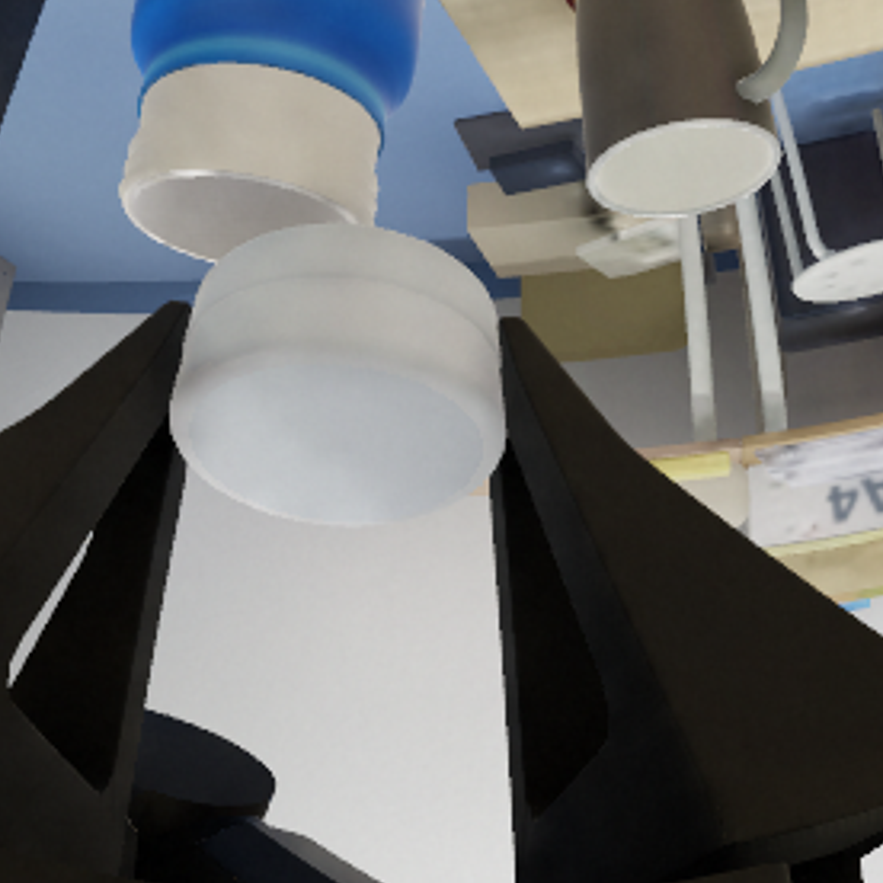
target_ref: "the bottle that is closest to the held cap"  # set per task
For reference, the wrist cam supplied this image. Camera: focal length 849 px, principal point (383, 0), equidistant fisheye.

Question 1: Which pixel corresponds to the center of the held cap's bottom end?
(344, 332)
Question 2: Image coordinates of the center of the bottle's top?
(244, 227)
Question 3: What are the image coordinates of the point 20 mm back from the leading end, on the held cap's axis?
(335, 453)
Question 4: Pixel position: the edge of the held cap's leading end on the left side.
(194, 309)
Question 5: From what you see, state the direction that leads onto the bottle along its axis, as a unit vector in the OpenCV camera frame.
[0.06, -0.78, 0.62]
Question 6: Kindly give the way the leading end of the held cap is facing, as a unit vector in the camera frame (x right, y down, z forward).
[0.02, -0.44, 0.90]
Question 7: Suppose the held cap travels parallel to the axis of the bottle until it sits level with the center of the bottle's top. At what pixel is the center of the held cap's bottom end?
(351, 254)
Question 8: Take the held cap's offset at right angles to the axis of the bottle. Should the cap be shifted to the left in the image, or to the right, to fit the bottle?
It should be shifted to the left.
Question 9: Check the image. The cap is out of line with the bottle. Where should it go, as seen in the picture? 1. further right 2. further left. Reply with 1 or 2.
2
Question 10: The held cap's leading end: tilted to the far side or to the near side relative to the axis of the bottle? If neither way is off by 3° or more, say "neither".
Far side
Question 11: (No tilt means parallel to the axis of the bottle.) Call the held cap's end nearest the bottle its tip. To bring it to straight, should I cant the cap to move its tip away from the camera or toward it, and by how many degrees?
Tip toward the camera, 25.2°
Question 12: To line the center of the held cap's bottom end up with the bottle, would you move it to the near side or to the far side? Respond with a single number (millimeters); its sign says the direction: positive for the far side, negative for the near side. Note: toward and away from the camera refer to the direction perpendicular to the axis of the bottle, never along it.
-5.0
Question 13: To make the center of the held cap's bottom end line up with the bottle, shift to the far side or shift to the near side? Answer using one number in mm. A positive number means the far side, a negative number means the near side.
-5.0
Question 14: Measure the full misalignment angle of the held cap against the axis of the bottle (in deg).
25.3°
